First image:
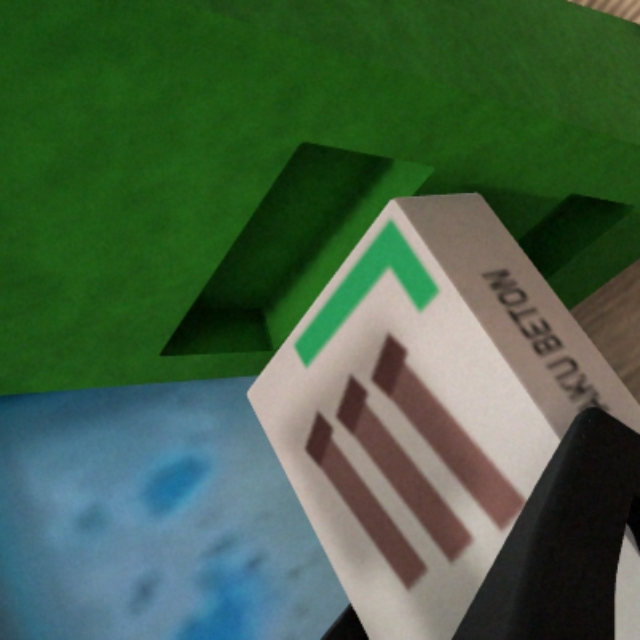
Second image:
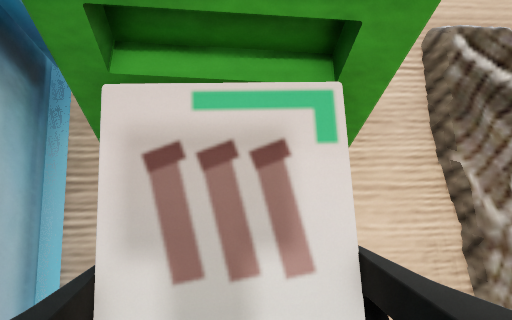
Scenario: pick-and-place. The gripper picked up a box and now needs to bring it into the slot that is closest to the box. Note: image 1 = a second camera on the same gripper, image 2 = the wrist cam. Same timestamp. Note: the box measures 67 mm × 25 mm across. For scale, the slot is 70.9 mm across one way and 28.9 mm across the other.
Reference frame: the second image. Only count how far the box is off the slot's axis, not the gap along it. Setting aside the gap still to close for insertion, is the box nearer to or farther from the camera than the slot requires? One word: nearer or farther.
farther
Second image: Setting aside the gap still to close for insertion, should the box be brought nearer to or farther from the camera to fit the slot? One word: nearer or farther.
nearer
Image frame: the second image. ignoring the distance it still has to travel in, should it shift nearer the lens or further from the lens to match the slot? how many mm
nearer the lens, 14.3 mm
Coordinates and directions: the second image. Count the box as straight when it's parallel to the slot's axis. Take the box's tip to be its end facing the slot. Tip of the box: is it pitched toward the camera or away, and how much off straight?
Toward, 11°
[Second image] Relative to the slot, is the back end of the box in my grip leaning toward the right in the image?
Yes
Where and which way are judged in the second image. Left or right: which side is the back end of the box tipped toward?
Right
